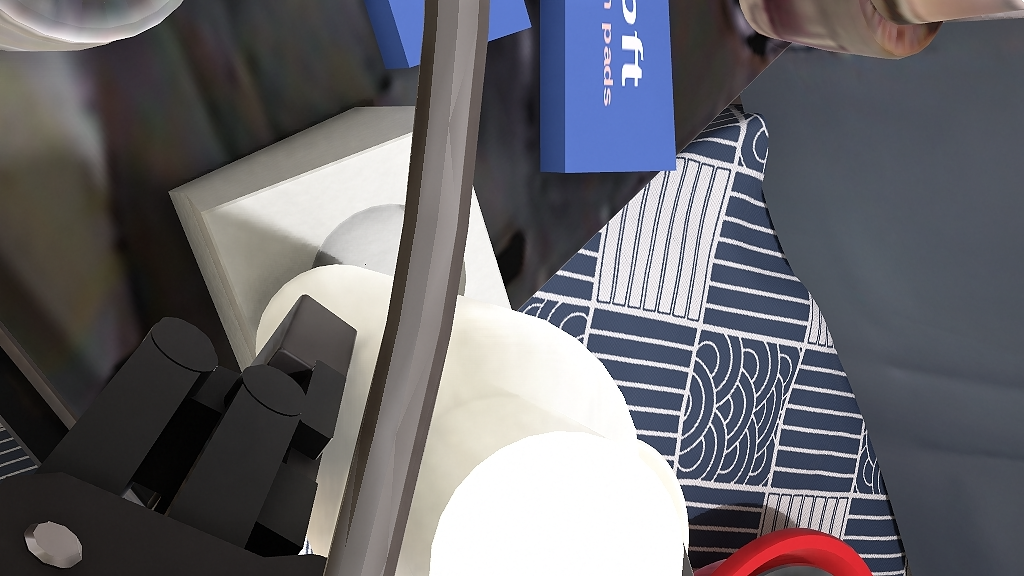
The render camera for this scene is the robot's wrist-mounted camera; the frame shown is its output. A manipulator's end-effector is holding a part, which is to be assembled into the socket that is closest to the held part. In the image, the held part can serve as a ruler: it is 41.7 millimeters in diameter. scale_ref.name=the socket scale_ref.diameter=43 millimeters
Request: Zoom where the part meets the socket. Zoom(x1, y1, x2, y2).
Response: zoom(30, 0, 540, 510)
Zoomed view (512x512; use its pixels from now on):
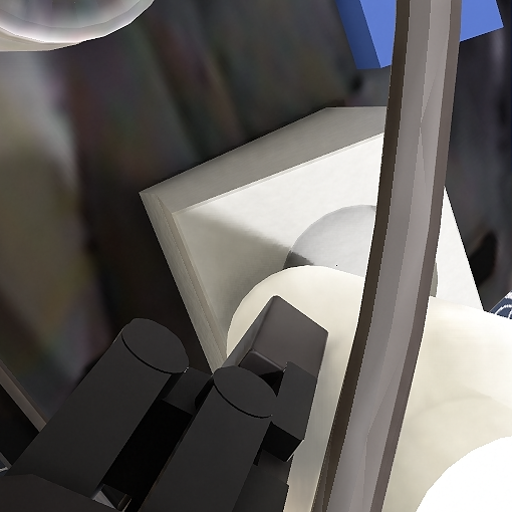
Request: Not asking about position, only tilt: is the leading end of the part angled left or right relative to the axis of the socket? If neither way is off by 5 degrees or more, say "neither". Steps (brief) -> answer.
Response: Leading end at [310, 347]
50 mm back along its center line: [333, 369]
If it were straight, that would be at [366, 411]
The difference has a component of 30.7 px left
At about 4.5 px/mm, that's 30.7 / 4.5 = 6.8 mm
Its back end leans asin(6.8 / 50) = 8° that way, so its leading end points right
=> right
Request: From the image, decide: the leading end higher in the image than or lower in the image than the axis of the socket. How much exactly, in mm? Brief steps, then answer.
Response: Leading end at [310, 347], socket at [360, 285]
Gap along the axis ≈ 8.1 mm
Pushed straight in, it lands at [302, 338]
Its miss has a component of 47.1 px down in the image
Scale that way ≈ 3.67 px/mm
Offset = 47.1 / 3.67 = 12.8 mm
=> lower, 12.8 mm
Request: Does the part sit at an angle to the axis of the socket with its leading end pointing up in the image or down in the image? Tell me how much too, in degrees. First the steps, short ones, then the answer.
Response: Leading end at [310, 347]
50 mm back along its center line: [333, 369]
If it were straight, that would be at [366, 411]
The difference has a component of 43.7 px up in the image
At about 4.36 px/mm, that's 43.7 / 4.36 = 10.0 mm
Its back end leans asin(10.0 / 50) = 12° that way, so its leading end points down in the image
=> down, 12 degrees
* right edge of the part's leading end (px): [391, 339]
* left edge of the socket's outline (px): [279, 293]
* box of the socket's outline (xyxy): [280, 204, 437, 363]
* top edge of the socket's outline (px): [358, 204]
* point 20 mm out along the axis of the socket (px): [383, 304]
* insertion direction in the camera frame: [-0.38, -0.24, 0.90]
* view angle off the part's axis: 8 degrees
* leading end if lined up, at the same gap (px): [369, 292]
